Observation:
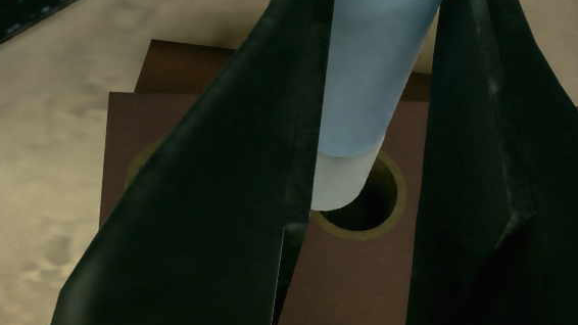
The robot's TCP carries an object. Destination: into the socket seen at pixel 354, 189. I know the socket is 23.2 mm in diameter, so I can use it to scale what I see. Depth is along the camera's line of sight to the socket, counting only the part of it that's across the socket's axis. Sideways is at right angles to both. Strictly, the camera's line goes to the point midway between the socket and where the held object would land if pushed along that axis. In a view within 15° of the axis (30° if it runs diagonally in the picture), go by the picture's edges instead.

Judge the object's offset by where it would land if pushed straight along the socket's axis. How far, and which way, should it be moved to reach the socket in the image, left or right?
9.4 mm right
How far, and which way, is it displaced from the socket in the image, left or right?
9.4 mm left
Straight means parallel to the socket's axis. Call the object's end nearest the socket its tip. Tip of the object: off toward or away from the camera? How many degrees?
Toward, 4°
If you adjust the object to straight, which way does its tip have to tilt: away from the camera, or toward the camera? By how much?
Away from the camera, 4 degrees
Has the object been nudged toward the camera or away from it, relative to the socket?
Toward it
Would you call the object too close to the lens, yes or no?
Yes
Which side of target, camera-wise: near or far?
Near.
